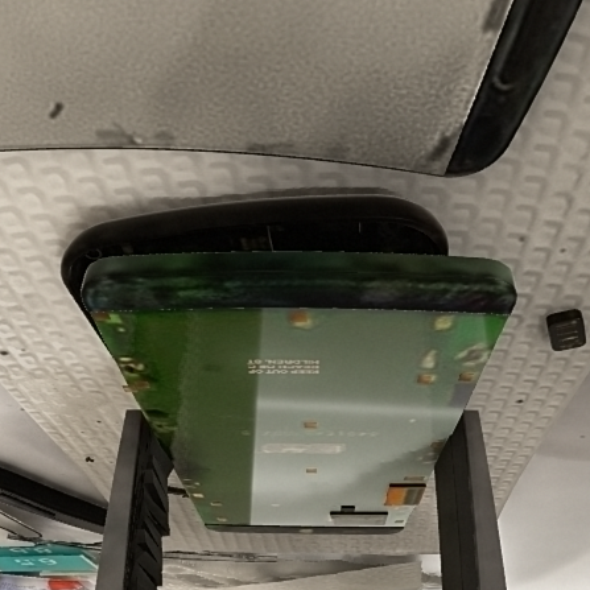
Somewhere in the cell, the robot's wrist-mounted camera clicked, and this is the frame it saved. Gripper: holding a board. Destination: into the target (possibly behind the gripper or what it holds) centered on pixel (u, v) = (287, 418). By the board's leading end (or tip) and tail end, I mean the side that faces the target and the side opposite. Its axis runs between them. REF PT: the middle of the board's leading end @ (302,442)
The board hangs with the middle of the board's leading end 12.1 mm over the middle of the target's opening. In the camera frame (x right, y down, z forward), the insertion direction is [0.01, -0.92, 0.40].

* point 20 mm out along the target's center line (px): (286,492)
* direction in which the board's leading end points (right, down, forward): [0.02, -0.92, 0.38]
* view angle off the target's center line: 63°
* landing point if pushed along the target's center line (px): (302,396)

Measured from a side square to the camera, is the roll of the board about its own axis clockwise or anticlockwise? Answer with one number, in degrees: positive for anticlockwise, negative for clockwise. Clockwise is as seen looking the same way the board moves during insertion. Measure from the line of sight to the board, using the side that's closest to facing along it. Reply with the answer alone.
+1

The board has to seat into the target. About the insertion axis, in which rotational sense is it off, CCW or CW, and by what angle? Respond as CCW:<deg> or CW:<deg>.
CW:5

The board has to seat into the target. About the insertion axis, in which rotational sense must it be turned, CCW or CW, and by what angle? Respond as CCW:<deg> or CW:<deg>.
CCW:5

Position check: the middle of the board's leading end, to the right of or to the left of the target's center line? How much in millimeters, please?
right, 3.7 mm

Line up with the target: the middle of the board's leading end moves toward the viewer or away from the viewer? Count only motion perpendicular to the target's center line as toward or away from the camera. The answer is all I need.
away

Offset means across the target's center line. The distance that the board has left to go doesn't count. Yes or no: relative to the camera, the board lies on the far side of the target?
No

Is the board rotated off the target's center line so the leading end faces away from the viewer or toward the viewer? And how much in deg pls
toward, 1°

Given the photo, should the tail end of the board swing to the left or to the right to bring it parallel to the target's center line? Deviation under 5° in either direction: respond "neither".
neither

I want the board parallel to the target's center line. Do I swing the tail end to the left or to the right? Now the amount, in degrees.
right, 1°
